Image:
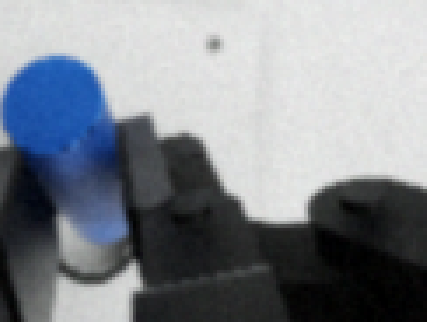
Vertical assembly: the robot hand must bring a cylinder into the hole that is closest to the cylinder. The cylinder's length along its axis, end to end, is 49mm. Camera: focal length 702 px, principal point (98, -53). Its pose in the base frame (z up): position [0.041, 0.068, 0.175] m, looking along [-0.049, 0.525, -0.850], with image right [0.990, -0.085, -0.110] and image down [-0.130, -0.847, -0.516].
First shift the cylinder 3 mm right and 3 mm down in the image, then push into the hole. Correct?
No. That move goes the wrong way. Swing the cylinder's back end 3° right and 6° down in the image, pivoting on its leading end. Shift the cylinder 3 mm left and 3 mm down in the image. Then push it straight in.
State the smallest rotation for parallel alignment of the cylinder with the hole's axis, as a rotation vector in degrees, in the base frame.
[7, 3, 0]
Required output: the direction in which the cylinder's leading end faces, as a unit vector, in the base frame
[0.05, -0.11, -0.99]
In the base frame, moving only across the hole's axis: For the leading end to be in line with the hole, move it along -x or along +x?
-x
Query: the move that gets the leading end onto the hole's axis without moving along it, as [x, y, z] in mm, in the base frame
[-3.7, -2.8, 0.0]
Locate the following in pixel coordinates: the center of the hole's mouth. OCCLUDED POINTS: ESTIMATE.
(92, 228)
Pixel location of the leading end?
(103, 204)
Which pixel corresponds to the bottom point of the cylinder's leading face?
(103, 245)
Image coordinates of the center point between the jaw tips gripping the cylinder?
(86, 199)
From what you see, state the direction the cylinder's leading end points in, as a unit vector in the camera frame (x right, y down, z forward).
[0.17, 0.60, 0.78]
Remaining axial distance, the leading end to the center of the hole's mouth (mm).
Hard to tell from nearly end-on: roughly 5 to 22 mm. A look from the side would help.
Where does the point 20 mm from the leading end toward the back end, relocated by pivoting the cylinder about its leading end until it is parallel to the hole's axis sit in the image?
(92, 181)
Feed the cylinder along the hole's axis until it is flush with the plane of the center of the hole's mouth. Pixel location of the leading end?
(108, 213)
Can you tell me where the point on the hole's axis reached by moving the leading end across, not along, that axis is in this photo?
(87, 220)
